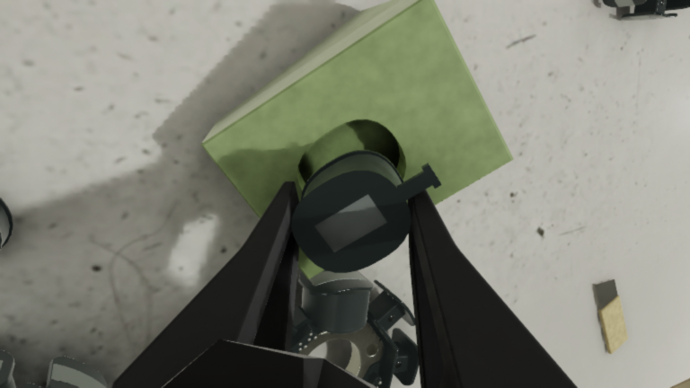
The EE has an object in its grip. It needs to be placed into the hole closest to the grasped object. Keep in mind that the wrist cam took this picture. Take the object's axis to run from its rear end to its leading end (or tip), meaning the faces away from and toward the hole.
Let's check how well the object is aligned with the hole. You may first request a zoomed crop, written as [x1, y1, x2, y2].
[200, 70, 430, 300]
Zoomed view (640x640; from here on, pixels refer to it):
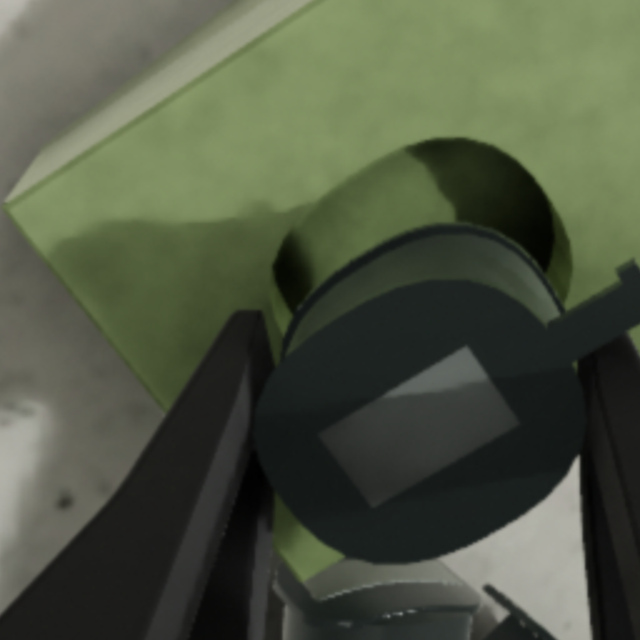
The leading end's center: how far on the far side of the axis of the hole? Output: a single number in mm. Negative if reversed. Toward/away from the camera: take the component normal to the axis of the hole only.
4.0
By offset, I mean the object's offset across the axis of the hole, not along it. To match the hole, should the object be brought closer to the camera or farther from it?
Closer
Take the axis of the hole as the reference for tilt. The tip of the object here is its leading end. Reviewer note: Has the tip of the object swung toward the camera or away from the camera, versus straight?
The tip has swung 3° away from the camera.
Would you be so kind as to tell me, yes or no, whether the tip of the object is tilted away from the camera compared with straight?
Yes
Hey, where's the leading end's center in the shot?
[426, 354]
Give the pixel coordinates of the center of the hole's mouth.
[422, 280]
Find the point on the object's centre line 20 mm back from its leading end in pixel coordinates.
[418, 427]
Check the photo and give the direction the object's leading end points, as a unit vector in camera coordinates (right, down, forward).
[0.06, -0.36, 0.93]
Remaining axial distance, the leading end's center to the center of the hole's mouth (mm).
12.9 mm
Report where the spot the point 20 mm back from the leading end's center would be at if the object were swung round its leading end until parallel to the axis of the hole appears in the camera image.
[444, 431]
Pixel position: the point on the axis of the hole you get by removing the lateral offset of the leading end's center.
[432, 319]
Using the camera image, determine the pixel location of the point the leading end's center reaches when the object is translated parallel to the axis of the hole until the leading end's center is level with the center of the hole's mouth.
[416, 313]
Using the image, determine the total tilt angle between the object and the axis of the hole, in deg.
8°
